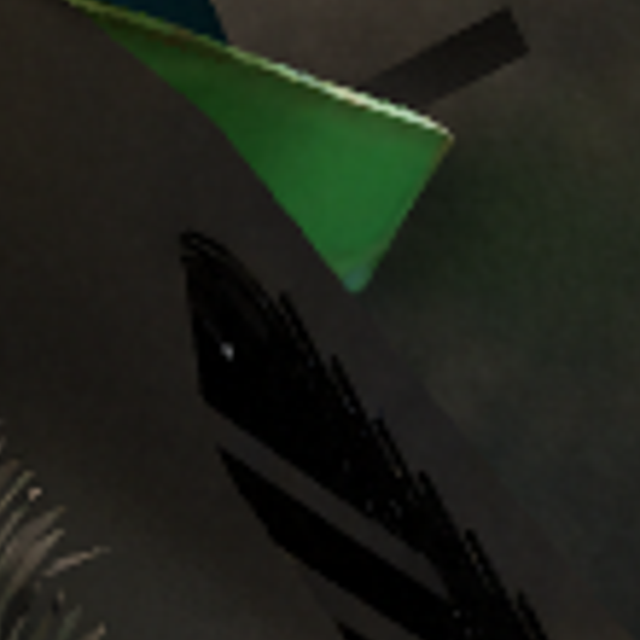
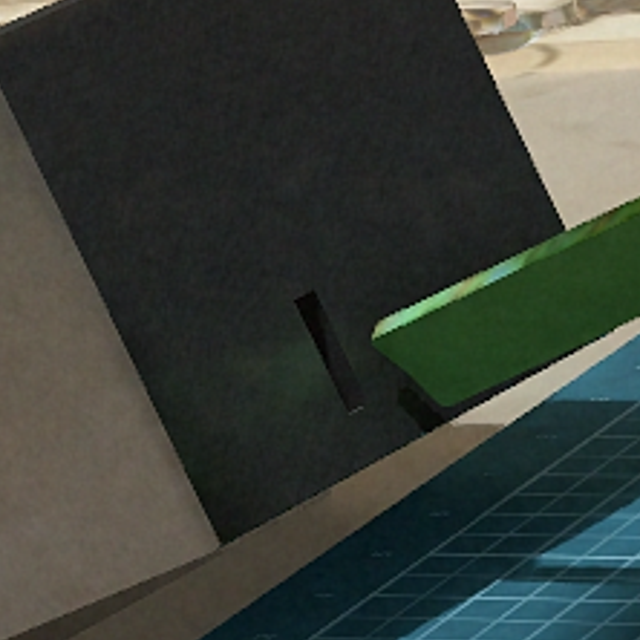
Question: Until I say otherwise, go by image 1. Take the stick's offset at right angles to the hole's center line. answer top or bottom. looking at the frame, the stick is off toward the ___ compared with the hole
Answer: bottom

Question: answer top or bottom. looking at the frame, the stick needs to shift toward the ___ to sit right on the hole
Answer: top

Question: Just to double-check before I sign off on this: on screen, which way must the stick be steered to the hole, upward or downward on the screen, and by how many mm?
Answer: Upward, 7 mm

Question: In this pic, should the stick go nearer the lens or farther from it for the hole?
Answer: Farther

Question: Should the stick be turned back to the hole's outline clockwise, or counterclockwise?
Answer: clockwise

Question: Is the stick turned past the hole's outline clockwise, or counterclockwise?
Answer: counterclockwise
